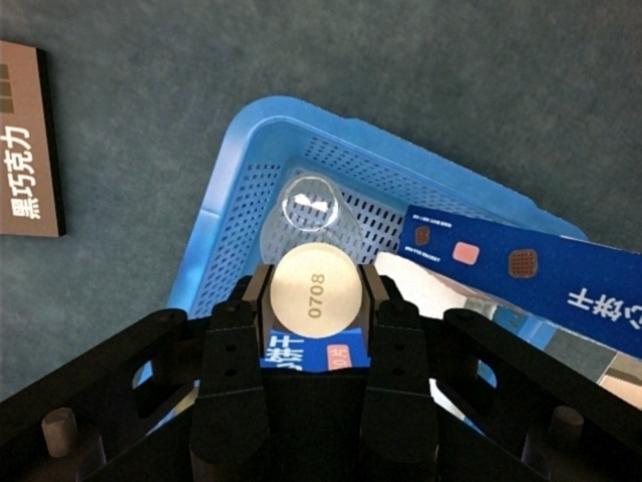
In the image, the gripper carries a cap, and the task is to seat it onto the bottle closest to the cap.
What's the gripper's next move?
Tilt the cap's back end 4° farther from the camera, pivoting on its leading end. Shift the cap 1.8 mm left. Then guide it straight on.
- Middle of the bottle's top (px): (311, 264)
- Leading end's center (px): (316, 282)
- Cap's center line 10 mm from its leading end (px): (316, 290)
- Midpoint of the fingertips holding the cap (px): (316, 291)
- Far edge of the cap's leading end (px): (316, 321)
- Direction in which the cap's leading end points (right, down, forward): [-0.02, -0.20, 0.98]
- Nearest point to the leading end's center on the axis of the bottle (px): (311, 281)
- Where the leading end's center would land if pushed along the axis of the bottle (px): (315, 265)
